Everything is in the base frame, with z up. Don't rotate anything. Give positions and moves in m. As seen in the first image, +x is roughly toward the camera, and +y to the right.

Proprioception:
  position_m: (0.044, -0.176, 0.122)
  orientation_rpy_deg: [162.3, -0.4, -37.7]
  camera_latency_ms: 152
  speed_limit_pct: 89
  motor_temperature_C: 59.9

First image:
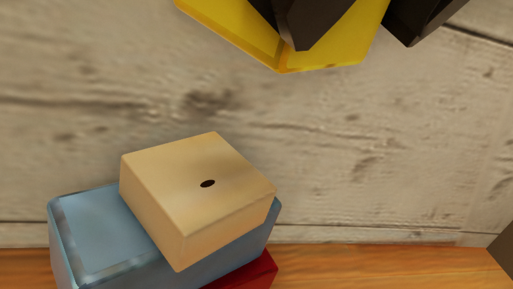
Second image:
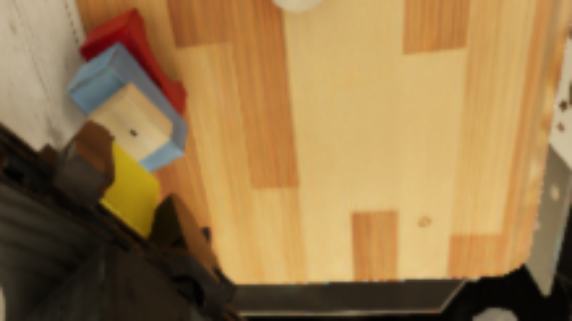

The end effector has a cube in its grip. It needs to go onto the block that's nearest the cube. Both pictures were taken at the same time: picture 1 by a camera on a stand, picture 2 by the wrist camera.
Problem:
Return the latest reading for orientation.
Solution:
[162.3, -0.4, -37.7]
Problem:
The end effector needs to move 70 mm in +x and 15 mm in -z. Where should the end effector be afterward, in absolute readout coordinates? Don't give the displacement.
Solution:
(0.114, -0.176, 0.107)
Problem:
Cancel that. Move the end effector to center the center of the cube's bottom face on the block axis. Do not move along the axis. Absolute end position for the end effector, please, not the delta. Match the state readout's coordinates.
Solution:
(0.043, -0.183, 0.122)
